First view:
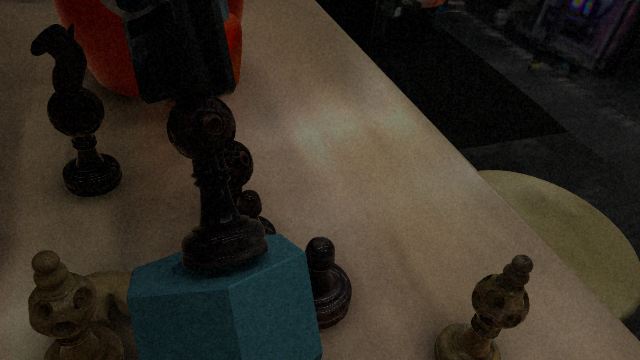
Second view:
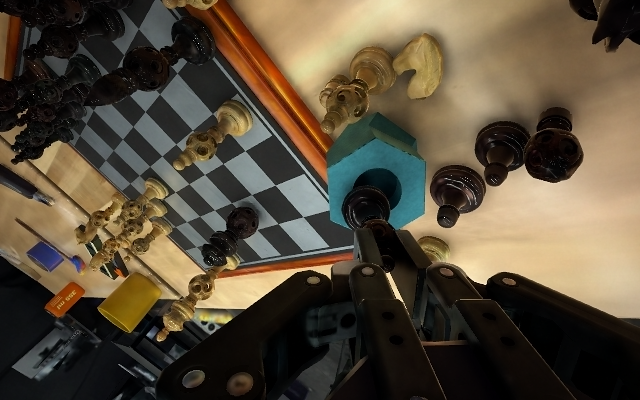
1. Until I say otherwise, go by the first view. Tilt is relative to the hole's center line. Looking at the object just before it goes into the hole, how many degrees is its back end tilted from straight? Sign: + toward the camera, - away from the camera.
-2°
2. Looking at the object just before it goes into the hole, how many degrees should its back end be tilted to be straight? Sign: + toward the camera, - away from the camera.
+2°
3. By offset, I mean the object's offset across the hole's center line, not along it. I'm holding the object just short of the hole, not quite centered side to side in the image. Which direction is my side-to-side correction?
Leftward.
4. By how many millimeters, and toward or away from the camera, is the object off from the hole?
10.3 mm toward the camera.
